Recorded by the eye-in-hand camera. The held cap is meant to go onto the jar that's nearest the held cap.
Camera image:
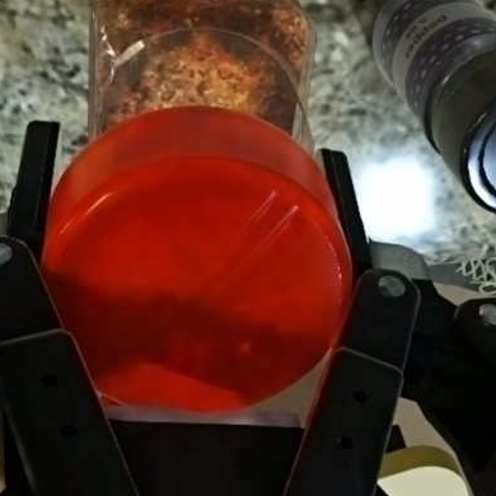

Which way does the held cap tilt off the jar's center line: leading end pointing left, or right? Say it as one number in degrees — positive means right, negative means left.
0

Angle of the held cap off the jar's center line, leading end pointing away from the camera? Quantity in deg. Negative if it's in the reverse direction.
-1

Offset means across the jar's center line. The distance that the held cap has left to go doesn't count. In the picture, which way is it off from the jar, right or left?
left

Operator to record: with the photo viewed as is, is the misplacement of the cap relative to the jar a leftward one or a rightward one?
Leftward

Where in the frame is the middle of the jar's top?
(206, 167)

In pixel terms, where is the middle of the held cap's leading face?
(194, 238)

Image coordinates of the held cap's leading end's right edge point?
(336, 224)

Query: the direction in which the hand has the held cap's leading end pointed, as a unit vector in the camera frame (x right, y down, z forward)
[-0.13, -0.53, 0.84]

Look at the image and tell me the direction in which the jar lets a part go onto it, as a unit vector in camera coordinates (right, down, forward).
[-0.13, -0.51, 0.85]

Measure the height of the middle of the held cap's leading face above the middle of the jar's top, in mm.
31.7

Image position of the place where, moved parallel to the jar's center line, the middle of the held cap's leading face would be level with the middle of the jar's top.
(188, 169)

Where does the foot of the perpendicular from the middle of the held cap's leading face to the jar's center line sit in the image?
(215, 236)
